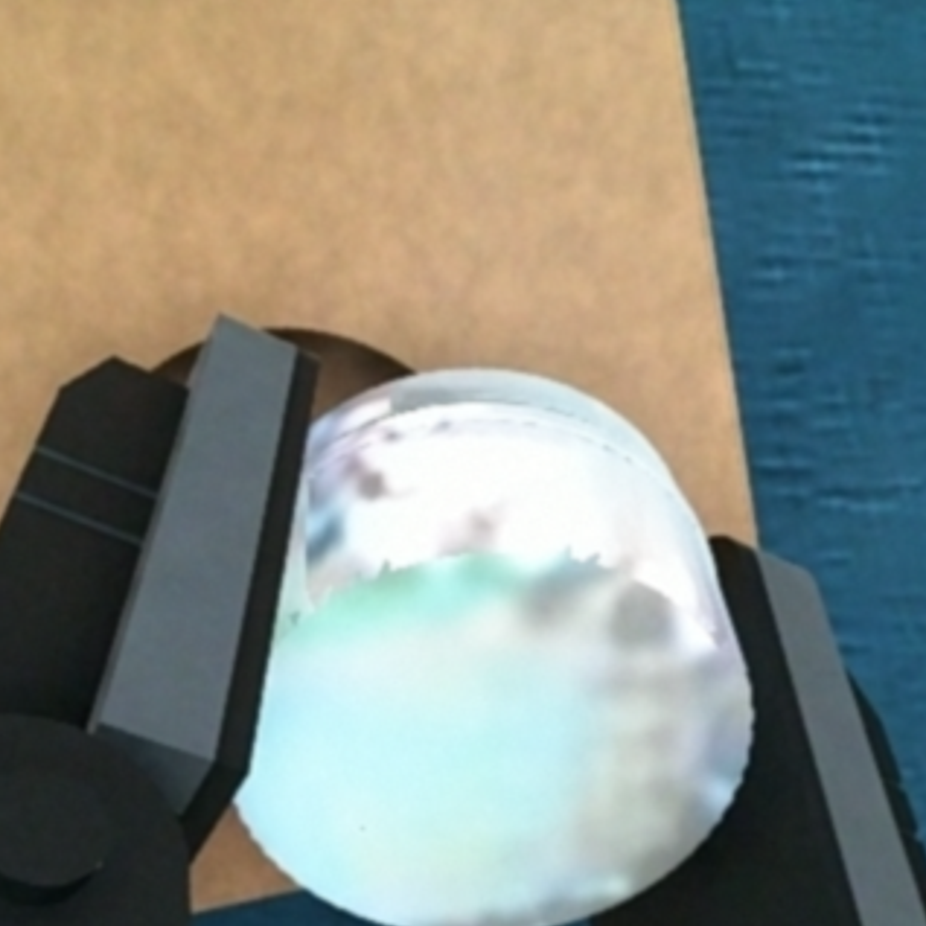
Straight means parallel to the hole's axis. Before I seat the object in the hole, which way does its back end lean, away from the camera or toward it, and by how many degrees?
Away from the camera, by 10 degrees.
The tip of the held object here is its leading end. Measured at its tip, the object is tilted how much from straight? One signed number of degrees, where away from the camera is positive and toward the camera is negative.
-10°
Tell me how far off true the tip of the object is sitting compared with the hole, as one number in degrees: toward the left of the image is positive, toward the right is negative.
2°
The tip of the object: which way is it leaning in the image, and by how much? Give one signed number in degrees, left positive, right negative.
2°
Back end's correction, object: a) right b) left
b
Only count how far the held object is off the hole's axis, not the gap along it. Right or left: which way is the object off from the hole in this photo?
It's off to the right.
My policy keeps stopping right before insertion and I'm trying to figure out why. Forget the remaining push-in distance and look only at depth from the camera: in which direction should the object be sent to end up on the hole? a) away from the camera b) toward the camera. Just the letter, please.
a
